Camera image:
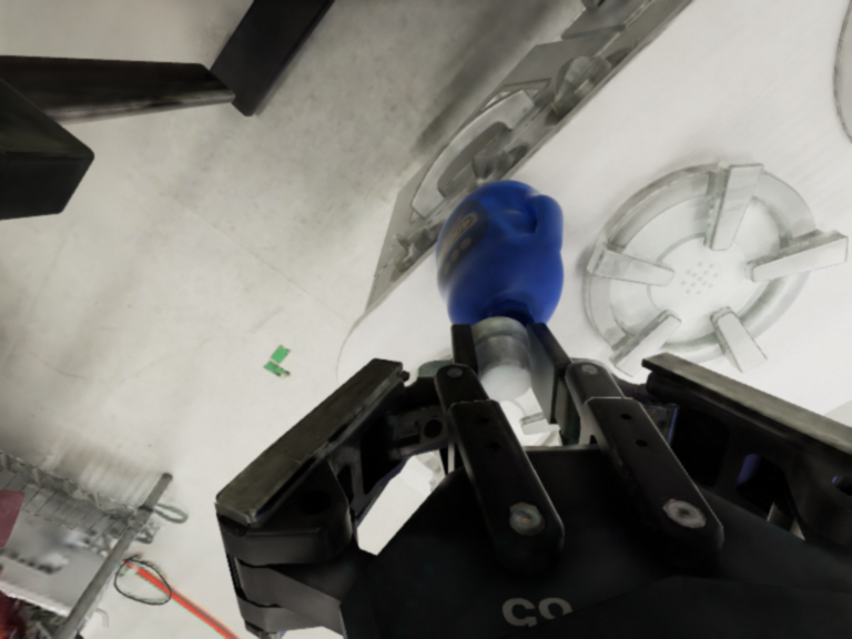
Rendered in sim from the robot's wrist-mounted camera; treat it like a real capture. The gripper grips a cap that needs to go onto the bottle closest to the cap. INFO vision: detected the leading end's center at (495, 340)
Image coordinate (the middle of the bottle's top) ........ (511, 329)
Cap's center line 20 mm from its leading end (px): (504, 376)
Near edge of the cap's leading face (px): (489, 316)
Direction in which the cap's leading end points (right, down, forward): [-0.02, -0.60, 0.80]
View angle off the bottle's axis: 32.7°
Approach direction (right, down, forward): [0.02, -0.50, 0.86]
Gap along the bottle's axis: 2 mm
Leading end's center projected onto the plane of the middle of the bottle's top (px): (495, 337)
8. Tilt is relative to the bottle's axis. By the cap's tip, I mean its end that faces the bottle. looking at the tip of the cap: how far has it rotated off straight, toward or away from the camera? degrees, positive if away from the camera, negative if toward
-7.2°
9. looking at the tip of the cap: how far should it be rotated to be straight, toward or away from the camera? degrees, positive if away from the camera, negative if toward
+7.2°
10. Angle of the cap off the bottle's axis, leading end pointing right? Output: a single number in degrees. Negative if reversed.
-0.3
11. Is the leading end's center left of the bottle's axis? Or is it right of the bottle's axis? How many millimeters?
Left, 7 mm
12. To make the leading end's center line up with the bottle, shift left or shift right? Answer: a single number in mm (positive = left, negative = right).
-7
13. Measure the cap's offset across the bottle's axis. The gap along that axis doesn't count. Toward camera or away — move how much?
2 mm toward the camera.
